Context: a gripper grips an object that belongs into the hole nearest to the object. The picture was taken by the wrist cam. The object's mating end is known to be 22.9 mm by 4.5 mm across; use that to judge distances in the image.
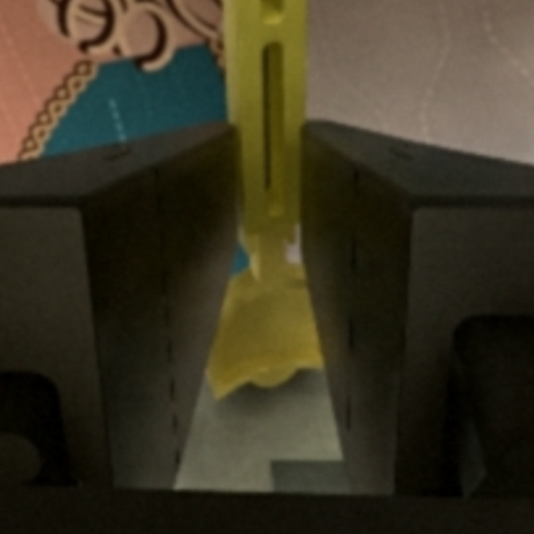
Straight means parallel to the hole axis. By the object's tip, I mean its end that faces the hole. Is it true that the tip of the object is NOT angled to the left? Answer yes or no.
no
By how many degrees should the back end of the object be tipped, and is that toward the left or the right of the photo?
4.2°, toward the left.
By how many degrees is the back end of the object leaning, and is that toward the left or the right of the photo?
4.2°, toward the right.
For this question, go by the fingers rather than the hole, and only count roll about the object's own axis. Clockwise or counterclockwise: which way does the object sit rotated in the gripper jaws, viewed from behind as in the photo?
Counterclockwise
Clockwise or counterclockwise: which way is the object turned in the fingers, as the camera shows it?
counterclockwise
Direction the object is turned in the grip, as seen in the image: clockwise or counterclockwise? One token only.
counterclockwise
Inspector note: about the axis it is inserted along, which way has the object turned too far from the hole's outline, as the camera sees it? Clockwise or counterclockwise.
counterclockwise
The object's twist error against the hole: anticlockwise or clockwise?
The twist error is anticlockwise.
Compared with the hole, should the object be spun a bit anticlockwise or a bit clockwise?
clockwise
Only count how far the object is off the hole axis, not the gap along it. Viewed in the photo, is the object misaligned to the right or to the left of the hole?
Left
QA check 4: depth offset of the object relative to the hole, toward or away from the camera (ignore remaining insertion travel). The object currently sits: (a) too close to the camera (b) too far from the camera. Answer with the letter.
b
